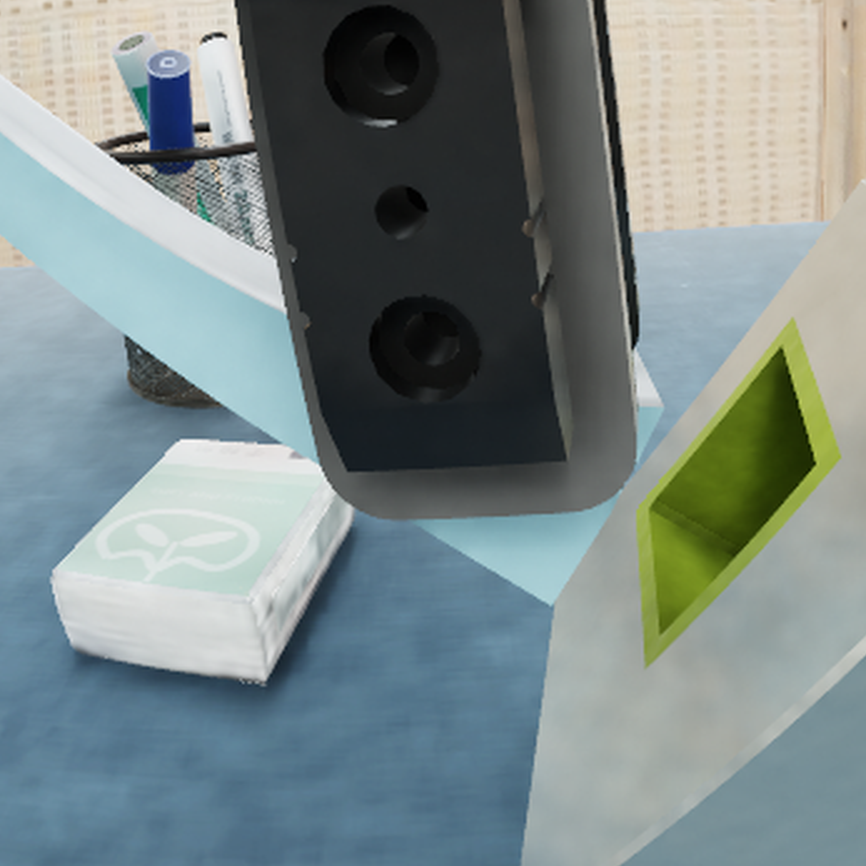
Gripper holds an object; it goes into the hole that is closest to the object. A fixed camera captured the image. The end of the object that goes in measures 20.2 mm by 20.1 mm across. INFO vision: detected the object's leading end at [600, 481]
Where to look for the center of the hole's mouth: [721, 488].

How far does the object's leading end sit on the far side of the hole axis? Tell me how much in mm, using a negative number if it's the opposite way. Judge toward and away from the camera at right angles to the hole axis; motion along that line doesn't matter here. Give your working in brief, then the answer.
Leading end at [600, 481], hole at [721, 488]
Gap along the axis ≈ 11.8 mm
Pushed straight in, it lands at [710, 544]
Its miss has a component of 19.4 px toward the camera
Scale that way ≈ 4.11 px/mm
Offset = 19.4 / 4.11 = 4.7 mm
Final answer: -4.7
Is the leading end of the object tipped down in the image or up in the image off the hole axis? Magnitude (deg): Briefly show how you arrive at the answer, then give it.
Leading end at [600, 481]
50 mm back along its center line: [112, 177]
If it were straight, that would be at [112, 167]
The difference has a component of 9.2 px down in the image
At about 11.49 px/mm, that's 9.2 / 11.49 = 0.8 mm
Its rear end leans asin(0.8 / 50) = 1° that way, so its leading end points up in the image
Final answer: Up, 1°
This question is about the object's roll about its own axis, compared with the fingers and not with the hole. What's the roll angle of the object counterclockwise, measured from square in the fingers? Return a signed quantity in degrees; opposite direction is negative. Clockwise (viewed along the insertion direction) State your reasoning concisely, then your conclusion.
Across its leading end, its midline runs from [543, 566] to [660, 391]
Square in the fingers, that would run from [544, 557] to [662, 398]
So it's rolled about 11° counterclockwise
Final answer: 11
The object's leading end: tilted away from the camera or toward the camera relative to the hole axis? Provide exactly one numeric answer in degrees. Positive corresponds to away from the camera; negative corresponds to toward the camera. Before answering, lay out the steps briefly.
Leading end at [600, 481]
50 mm back along its center line: [112, 177]
If it were straight, that would be at [112, 167]
The difference has a component of 4.7 px away from the camera
At about 3.76 px/mm, that's 4.7 / 3.76 = 1.3 mm
Its rear end leans asin(1.3 / 50) = 1° that way, so its leading end points toward the camera
Final answer: -1
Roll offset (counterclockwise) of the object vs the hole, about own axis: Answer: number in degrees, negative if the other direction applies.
14
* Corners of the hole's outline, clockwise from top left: [780, 344], [822, 458], [650, 646], [648, 506]
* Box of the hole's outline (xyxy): [648, 344, 822, 646]
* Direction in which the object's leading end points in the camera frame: [0.85, 0.52, 0.07]
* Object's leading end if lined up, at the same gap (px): [618, 427]
